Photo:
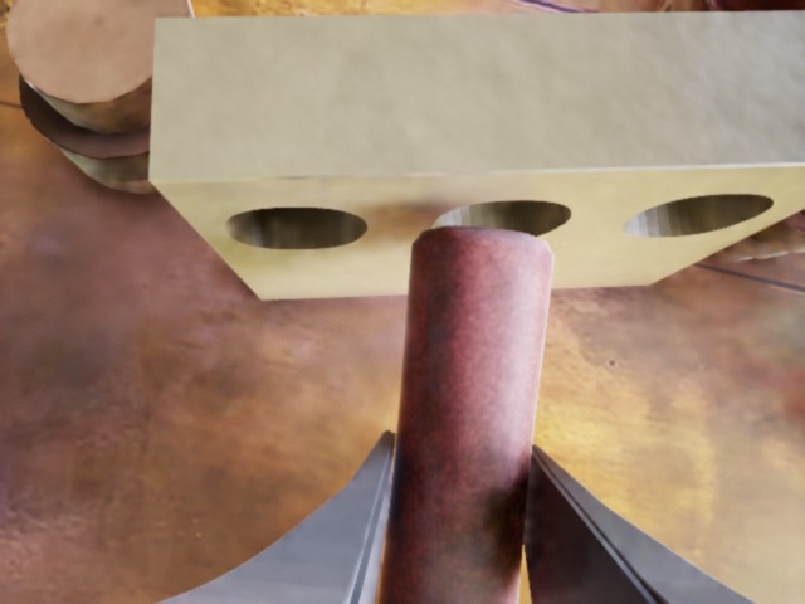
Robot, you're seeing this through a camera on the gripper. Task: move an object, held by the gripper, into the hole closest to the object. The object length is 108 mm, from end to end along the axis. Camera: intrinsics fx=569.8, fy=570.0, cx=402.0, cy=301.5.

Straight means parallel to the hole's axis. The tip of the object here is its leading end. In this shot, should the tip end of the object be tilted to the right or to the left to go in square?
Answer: It should be tilted to the left.
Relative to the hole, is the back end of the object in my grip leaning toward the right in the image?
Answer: No
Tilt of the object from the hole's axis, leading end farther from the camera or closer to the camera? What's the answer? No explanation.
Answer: Closer
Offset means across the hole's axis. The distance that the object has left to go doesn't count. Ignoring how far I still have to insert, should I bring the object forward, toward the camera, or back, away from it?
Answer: I should bring it back.
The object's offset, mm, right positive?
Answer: -4.2 mm
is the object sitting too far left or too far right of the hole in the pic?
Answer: too far left
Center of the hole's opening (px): (499,224)
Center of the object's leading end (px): (483,232)
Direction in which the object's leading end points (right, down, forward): [0.09, -1.00, -0.03]
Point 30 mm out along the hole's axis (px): (510,340)
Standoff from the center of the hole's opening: 5.9 mm
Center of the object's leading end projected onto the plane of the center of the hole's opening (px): (481,208)
